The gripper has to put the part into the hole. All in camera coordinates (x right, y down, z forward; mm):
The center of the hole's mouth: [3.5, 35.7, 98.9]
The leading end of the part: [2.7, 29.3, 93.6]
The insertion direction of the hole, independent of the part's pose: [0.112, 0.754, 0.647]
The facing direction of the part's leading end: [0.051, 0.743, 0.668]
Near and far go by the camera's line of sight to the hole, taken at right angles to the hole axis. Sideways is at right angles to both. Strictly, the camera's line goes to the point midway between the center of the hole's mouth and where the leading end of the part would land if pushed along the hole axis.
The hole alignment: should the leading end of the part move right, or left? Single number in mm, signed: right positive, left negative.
0
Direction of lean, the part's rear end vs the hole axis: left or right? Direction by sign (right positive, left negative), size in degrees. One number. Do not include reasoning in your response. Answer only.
+3
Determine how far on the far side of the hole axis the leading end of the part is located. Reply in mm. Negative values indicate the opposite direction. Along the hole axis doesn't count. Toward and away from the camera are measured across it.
0
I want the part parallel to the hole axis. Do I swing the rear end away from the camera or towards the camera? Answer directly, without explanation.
Away
